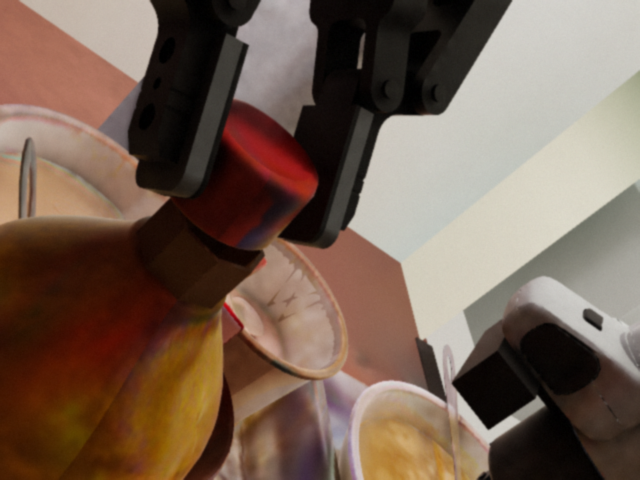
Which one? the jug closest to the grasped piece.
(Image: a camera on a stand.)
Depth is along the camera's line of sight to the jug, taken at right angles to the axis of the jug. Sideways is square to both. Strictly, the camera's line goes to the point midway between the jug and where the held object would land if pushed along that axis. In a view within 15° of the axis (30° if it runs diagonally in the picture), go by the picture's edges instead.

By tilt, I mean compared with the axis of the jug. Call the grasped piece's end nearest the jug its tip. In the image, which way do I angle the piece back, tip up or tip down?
Tip up
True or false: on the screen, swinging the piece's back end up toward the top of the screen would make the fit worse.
True
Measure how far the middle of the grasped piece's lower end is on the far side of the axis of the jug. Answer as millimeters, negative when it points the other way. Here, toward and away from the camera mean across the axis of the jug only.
0
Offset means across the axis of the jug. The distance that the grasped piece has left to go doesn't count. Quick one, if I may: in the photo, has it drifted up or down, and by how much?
Up, 5 mm
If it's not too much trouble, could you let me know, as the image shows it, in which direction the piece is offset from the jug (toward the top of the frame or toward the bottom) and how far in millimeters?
Toward the top of the frame, 5 mm
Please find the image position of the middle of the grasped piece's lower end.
(215, 201)
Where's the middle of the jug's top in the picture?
(220, 225)
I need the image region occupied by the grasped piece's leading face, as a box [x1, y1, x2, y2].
[156, 152, 271, 252]
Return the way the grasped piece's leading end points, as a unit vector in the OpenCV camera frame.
[-0.62, 0.67, 0.42]
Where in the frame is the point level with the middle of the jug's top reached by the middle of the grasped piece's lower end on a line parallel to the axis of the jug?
(205, 211)
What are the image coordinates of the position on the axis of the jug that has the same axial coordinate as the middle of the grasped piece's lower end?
(230, 216)
